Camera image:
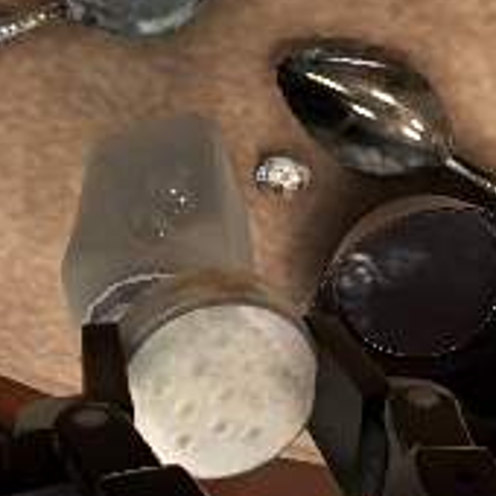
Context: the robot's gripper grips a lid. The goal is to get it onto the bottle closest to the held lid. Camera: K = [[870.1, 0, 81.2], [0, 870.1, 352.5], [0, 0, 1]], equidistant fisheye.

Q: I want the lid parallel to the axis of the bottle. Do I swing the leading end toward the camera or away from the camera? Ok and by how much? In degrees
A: Toward, 4 degrees
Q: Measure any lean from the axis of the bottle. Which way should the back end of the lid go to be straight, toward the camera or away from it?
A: Away from the camera, by 4°.
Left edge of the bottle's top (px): (80,361)
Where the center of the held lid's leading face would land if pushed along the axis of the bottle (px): (206,316)
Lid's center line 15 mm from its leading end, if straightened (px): (205,399)
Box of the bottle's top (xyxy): [80, 298, 234, 425]
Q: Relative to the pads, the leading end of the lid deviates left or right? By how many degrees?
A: 0 degrees
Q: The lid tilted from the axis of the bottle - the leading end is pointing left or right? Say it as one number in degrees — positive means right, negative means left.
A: -10
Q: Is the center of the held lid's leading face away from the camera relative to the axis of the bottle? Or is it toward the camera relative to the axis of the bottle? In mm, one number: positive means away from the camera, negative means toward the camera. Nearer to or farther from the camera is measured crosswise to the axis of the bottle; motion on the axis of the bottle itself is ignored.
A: -13.6
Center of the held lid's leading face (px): (206,354)
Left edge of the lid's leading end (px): (105,359)
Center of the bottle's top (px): (157,365)
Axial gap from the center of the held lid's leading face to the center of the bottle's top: 14.6 mm
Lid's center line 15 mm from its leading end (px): (220,394)
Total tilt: 11 degrees
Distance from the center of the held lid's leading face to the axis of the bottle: 17.0 mm
